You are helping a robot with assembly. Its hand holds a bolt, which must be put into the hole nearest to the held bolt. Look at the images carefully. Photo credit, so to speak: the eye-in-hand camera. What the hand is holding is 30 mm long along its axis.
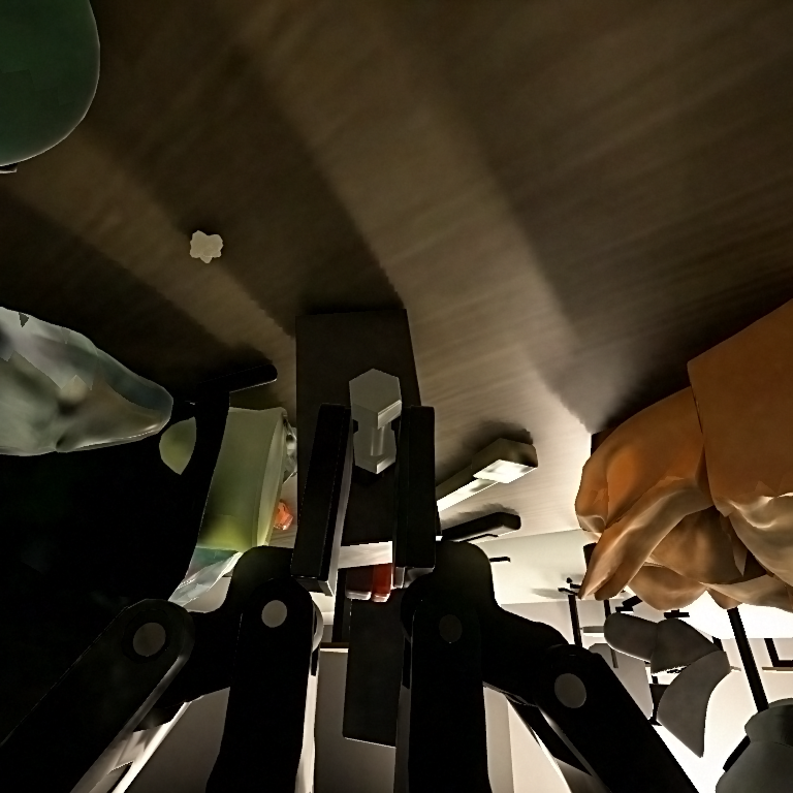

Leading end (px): x=374, y=453
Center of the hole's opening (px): x=364, y=466
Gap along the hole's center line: 18 mm
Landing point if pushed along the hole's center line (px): x=374, y=477
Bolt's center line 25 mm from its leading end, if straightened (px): x=374, y=406
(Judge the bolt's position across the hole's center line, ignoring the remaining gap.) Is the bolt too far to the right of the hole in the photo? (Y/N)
Y
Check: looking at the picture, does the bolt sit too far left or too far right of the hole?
Too far right
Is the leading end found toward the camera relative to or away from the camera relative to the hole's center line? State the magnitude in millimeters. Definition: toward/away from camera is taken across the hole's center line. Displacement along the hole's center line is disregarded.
Toward, 3 mm
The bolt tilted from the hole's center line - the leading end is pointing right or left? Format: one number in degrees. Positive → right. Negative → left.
-1
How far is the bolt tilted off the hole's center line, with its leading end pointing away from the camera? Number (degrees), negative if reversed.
-2
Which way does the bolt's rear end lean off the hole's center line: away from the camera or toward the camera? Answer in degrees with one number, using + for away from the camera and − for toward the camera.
2
